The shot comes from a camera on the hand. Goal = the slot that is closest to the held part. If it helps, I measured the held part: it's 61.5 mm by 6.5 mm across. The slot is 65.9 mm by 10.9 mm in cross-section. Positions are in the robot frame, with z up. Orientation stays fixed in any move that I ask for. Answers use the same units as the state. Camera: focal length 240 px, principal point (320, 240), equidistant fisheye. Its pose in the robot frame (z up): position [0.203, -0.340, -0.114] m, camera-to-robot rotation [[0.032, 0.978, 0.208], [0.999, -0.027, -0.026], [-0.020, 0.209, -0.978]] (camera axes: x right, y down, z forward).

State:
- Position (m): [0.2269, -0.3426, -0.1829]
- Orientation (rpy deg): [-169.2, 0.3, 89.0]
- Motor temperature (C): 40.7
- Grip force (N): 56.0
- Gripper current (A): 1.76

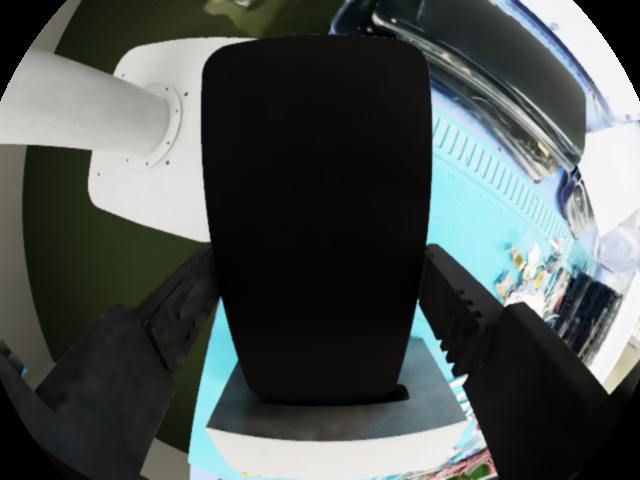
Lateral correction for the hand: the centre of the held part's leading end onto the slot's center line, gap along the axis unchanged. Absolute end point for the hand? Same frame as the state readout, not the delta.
[0.2269, -0.3376, -0.1834]
